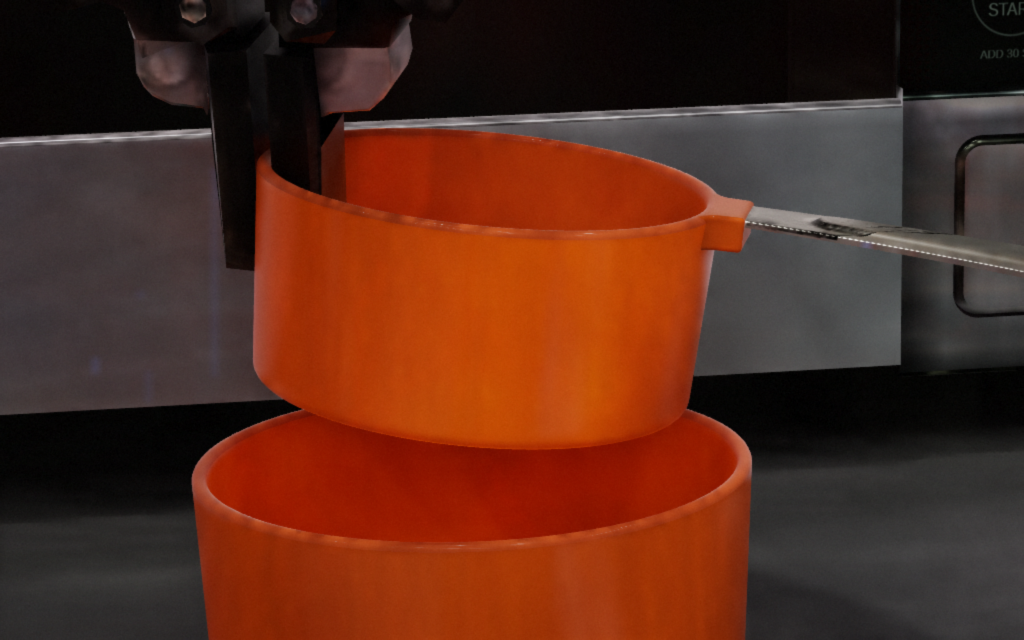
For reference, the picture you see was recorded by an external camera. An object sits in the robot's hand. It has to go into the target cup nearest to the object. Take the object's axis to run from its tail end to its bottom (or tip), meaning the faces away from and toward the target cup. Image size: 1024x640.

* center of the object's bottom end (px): [470, 385]
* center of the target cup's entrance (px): [471, 459]
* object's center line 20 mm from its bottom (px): [481, 264]
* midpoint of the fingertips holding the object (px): [286, 251]
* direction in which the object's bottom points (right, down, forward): [-0.09, 0.96, 0.25]
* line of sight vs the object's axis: 74°
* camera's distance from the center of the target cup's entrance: 47.9 cm
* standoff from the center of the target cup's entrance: 9.5 mm
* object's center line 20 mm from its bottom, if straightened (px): [466, 263]
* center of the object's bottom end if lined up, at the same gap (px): [469, 401]
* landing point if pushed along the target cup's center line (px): [472, 441]
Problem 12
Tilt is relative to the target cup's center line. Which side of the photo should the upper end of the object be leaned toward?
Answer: The left.
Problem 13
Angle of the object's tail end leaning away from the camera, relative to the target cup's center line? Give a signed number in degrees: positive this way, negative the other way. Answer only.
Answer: -1
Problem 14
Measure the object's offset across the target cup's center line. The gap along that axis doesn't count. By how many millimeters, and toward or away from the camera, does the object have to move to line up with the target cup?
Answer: 9.9 mm toward the camera.
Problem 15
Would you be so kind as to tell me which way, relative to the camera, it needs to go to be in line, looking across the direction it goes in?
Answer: Toward the camera
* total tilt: 7°
